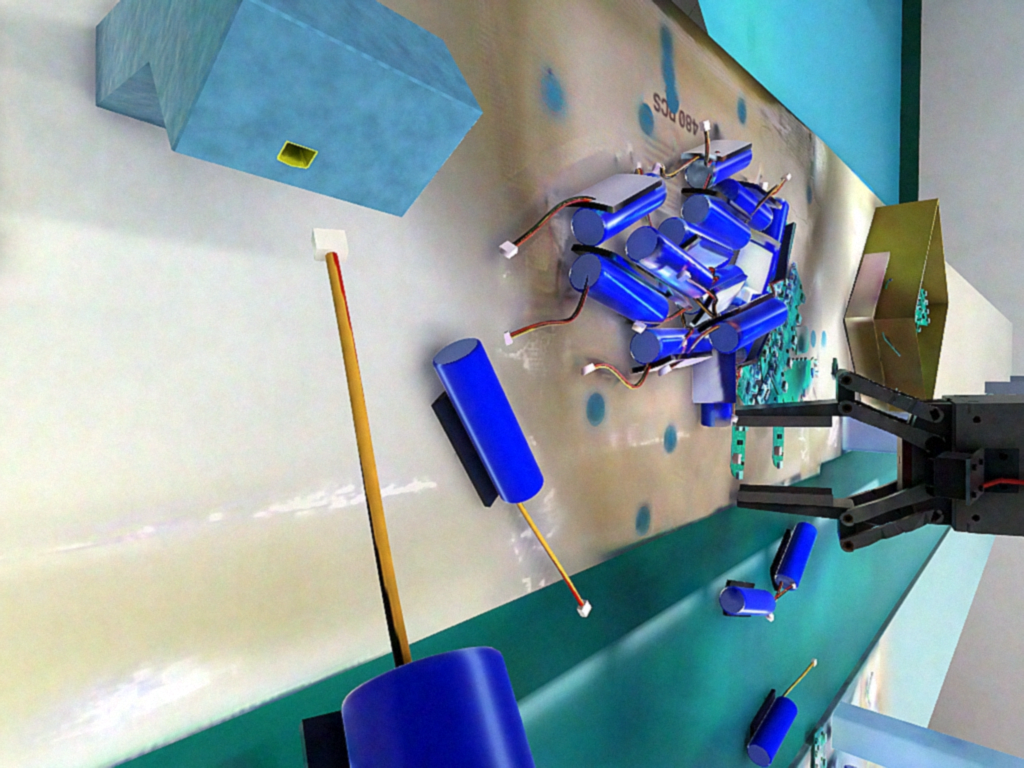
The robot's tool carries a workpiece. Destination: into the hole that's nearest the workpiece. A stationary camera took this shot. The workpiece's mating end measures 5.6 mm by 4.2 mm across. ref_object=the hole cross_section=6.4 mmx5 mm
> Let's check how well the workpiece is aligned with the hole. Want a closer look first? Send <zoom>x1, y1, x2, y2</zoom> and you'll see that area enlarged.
<zoom>160, 60, 540, 440</zoom>
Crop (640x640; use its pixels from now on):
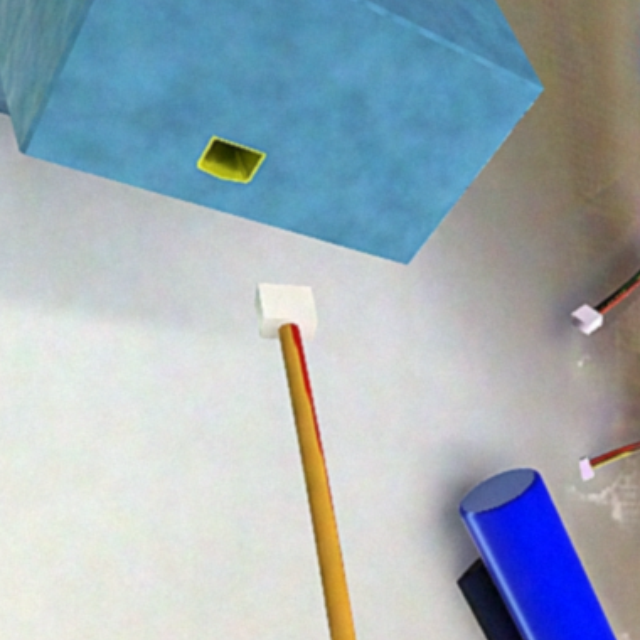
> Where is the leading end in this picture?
(282, 295)
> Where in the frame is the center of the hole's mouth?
(230, 162)
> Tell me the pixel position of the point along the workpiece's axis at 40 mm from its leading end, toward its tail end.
(350, 595)
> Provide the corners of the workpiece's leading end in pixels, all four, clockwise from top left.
(257, 281), (310, 284), (305, 309), (253, 306)
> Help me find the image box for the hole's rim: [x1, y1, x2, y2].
[201, 140, 261, 180]
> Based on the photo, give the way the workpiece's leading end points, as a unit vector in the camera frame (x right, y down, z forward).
[-0.31, -0.79, 0.53]
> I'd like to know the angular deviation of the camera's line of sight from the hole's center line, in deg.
42.3 deg
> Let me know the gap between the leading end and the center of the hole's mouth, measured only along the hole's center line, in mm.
28 mm
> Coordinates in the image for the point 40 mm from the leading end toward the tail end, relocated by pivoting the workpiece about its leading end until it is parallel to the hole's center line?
(397, 611)
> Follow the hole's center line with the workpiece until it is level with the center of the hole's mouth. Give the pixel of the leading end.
(218, 120)
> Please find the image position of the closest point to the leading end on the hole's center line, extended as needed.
(292, 332)
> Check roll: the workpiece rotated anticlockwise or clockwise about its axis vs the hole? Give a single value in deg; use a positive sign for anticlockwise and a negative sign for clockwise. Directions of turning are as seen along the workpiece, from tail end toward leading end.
+19.6
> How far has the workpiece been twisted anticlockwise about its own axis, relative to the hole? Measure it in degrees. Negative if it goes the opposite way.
+19.6
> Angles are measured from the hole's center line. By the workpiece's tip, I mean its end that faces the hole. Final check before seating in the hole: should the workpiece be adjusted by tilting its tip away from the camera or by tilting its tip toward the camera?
It should be adjusted by tilting its tip 8.1° toward the camera.
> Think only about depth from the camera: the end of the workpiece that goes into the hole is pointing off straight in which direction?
Away from the camera
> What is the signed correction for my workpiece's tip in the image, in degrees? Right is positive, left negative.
-4.8°
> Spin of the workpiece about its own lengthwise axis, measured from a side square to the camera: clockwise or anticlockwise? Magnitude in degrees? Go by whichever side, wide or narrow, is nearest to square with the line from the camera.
clockwise, 16.6 deg
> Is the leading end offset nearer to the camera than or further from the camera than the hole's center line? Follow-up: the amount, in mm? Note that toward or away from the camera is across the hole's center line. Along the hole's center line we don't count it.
nearer, 6 mm
